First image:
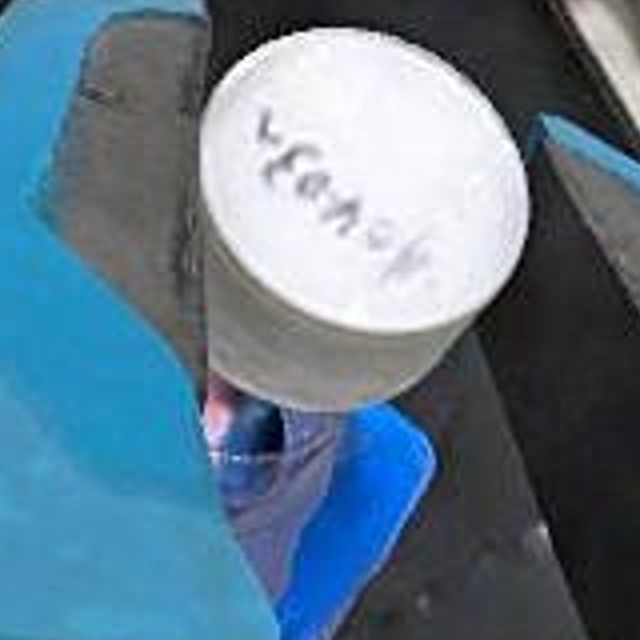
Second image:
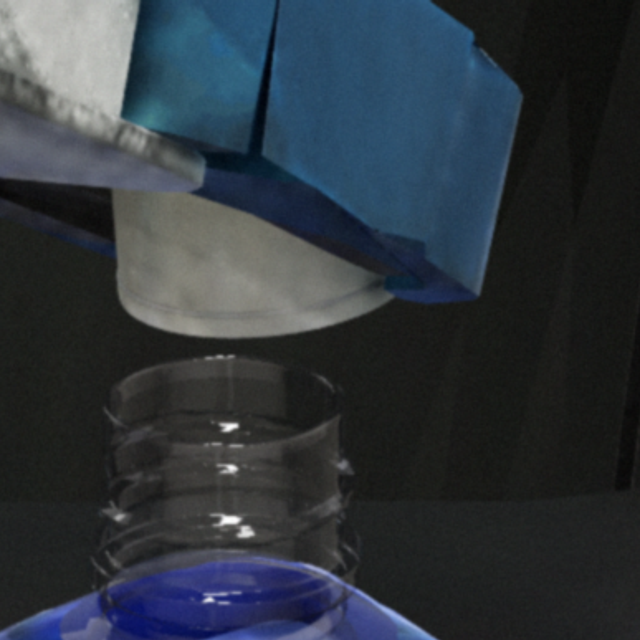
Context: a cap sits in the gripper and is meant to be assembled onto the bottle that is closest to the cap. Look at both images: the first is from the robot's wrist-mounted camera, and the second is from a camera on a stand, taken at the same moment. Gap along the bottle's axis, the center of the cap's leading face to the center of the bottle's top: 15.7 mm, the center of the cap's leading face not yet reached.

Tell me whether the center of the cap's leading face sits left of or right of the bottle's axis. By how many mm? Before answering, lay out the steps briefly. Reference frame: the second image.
Leading end at (266, 279), bottle at (223, 397)
Gap along the axis ≈ 15.7 mm
Pushed straight on, it lands at (267, 385)
Its miss has a component of 43.7 px right
Scale that way ≈ 7.23 px/mm
Offset = 43.7 / 7.23 = 6.0 mm
Final answer: 6.0 mm right

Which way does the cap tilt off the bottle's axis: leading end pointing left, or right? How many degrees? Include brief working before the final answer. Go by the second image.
Leading end at (266, 279)
10 mm back along its center line: (259, 211)
If it were straight, that would be at (266, 210)
The difference has a component of 7.0 px left
At about 7.36 px/mm, that's 7.0 / 7.36 = 1.0 mm
Its back end leans asin(1.0 / 10) = 6° that way, so its leading end points right
Final answer: 6° right

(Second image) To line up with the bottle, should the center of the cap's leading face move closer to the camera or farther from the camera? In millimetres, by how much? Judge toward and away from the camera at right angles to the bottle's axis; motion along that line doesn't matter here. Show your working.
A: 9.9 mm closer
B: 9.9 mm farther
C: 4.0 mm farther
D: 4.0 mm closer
The second image: leading end at (266, 279), bottle at (223, 397)
The first image: leading end at (314, 257), bottle at (247, 344)
Let g be the gap along the axis, d the offset away from the second image's camera, and s the offset to the right in the second image
s ≈ 6.0 mm
In the second image it looks 16.0 mm out along the axis: 0.92 g + 0.38 d = 16.0
In the first image it looks 0.2 mm across the axis (right is positive): -0.81 d + 0.58 s = 0.2
Solving: g = 15.7 mm, d = 4.0 mm
Final answer: D

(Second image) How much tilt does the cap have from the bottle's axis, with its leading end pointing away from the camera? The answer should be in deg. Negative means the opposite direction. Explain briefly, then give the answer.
Leading end at (266, 279)
10 mm back along its center line: (259, 211)
If it were straight, that would be at (266, 210)
The difference has a component of 0.5 px closer to the camera
At about 2.49 px/mm, that's 0.5 / 2.49 = 0.2 mm
Its back end leans asin(0.2 / 10) = 1° that way, so its leading end points farther from the camera
Final answer: 1

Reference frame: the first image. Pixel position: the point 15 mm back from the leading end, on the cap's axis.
(348, 204)

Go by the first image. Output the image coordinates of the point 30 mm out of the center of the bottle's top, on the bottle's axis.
(324, 242)

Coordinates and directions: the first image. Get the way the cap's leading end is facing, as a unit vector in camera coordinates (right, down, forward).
[-0.28, 0.47, 0.84]

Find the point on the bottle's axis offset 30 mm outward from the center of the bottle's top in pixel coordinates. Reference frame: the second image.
(221, 191)

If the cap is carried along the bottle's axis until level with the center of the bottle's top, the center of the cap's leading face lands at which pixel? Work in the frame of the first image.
(276, 307)
